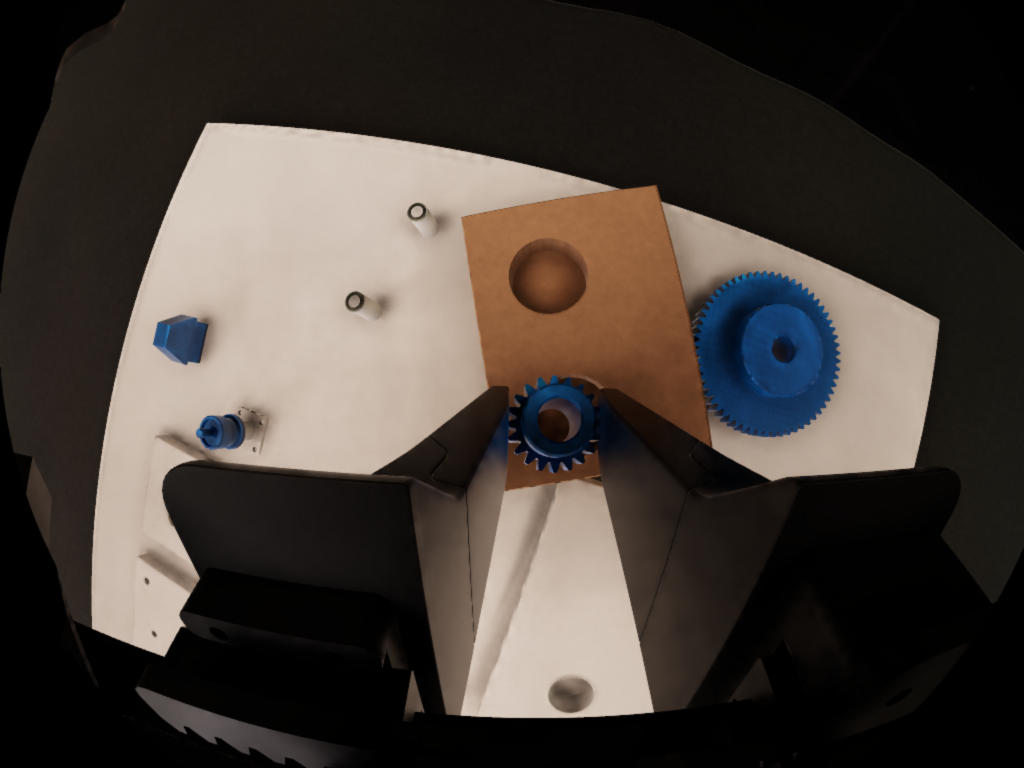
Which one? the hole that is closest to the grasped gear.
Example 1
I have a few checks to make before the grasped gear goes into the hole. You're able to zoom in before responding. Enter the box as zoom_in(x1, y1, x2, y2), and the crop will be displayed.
zoom_in(450, 310, 680, 540)
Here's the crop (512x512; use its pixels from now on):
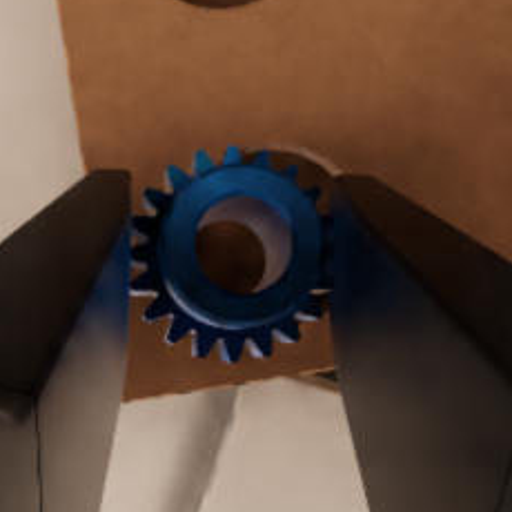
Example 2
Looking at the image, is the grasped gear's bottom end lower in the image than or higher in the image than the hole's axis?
Lower
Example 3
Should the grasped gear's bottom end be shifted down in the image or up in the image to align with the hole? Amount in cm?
0.26 cm up
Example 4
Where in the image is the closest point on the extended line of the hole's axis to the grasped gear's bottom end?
(280, 236)
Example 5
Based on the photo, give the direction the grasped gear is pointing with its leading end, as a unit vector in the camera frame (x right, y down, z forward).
[0.00, 0.16, 0.99]
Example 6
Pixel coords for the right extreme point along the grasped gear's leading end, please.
(324, 260)
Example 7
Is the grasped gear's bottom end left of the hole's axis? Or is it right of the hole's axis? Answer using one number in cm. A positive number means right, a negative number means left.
-0.61
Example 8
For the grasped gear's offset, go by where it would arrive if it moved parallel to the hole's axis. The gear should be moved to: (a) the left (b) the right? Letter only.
b
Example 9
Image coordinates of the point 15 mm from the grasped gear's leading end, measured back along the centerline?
(238, 249)
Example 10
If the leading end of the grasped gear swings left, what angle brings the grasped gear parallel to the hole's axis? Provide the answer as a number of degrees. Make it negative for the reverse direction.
-6
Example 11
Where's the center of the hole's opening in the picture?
(274, 235)
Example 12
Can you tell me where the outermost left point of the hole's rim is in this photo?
(181, 235)
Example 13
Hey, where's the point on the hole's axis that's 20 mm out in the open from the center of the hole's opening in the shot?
(279, 236)
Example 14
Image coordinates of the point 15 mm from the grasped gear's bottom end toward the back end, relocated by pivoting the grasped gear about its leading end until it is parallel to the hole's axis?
(222, 265)
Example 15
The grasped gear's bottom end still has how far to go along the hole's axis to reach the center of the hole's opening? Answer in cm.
Can't tell exactly from nearly end-on: probably 1.40 to 3.00 cm. A side view would settle it.
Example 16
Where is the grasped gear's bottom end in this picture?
(225, 260)
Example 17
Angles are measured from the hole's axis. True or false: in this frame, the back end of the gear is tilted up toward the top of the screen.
True
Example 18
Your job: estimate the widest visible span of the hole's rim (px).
186
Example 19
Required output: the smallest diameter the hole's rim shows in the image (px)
182
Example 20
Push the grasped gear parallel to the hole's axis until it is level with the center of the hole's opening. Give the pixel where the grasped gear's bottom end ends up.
(228, 255)
